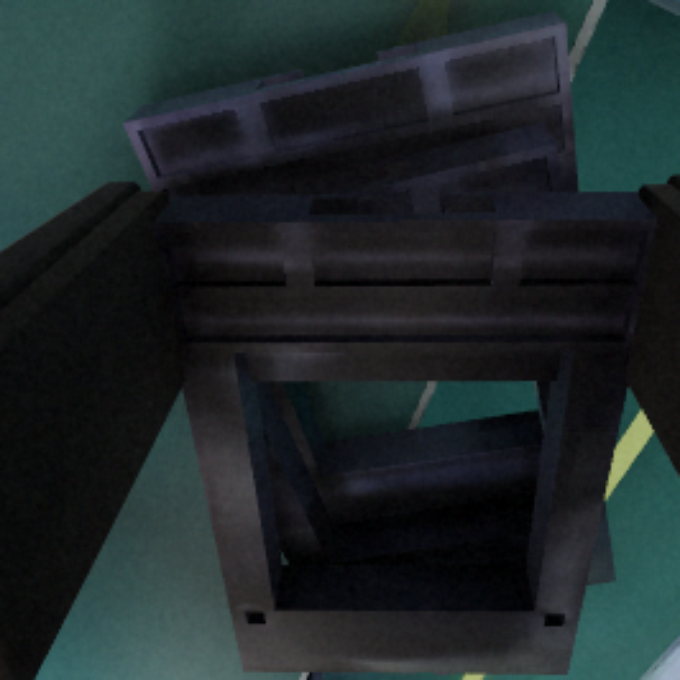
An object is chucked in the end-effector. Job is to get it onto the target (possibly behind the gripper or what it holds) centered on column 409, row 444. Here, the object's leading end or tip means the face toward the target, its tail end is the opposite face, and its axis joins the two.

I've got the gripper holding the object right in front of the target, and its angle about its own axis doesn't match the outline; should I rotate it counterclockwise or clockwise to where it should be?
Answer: Rotate it 14° counterclockwise.
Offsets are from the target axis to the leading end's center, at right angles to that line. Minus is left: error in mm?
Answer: -1 mm
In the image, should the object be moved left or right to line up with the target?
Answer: Right
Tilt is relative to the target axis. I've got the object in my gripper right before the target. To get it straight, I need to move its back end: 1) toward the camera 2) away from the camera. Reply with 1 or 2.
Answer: 2
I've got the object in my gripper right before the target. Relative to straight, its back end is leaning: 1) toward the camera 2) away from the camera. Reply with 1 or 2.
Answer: 1
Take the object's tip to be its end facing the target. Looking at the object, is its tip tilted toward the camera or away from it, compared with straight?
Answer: away
